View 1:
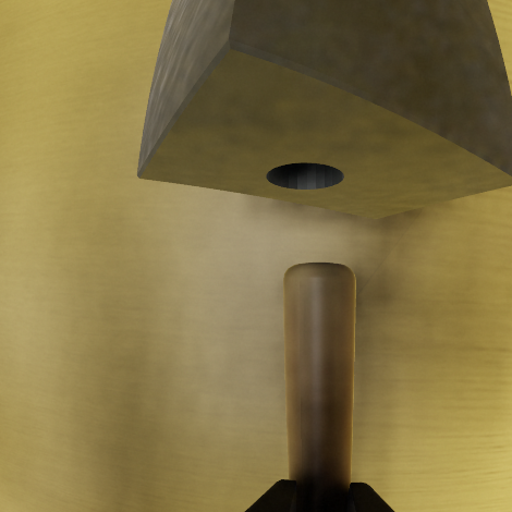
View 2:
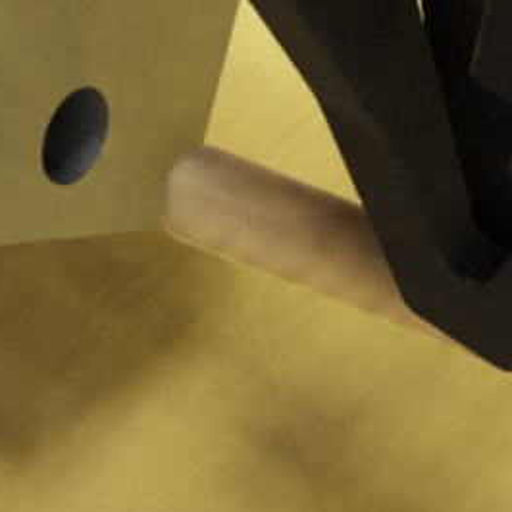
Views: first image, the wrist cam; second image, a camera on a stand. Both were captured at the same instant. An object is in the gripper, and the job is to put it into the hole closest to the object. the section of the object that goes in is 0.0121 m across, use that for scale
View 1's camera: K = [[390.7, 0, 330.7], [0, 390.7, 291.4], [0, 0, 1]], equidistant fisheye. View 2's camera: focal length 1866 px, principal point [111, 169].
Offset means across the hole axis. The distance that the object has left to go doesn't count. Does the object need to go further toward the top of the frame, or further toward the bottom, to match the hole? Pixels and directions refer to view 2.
Further toward the top
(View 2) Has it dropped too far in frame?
Yes
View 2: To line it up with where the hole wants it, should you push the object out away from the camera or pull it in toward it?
Pull in
